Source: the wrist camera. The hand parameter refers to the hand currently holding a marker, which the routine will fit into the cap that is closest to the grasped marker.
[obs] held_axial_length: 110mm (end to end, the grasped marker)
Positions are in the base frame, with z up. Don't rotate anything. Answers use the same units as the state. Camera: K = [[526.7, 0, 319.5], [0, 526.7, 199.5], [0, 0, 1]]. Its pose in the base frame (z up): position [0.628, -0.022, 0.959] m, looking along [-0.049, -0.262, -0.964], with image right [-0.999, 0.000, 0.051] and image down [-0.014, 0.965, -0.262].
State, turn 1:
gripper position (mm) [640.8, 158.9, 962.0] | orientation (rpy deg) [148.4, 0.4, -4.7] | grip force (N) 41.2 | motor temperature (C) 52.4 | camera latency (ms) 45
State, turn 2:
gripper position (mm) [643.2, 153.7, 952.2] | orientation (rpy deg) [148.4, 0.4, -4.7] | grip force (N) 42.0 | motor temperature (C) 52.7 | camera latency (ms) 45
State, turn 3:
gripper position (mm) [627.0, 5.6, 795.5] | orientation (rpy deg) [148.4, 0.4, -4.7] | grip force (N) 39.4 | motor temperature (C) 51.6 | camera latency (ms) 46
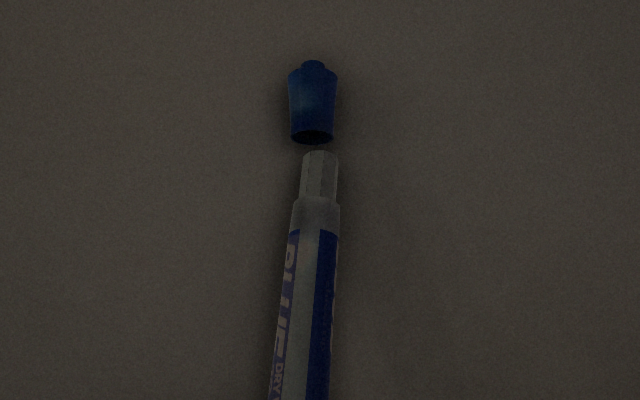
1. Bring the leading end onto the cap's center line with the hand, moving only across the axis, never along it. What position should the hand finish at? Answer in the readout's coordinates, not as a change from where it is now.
[630.4, 5.6, 795.8]

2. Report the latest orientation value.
[148.4, 0.4, -4.7]

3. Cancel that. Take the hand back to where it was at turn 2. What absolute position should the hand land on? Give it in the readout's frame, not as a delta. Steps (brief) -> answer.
Now at [627.0, 5.6, 795.5]
Move by [16.2, 148.1, 156.7]
x: 627.0 + 16.2 = 643.2
y: 5.6 + 148.1 = 153.7
z: 795.5 + 156.7 = 952.2
=> [643.2, 153.7, 952.2]
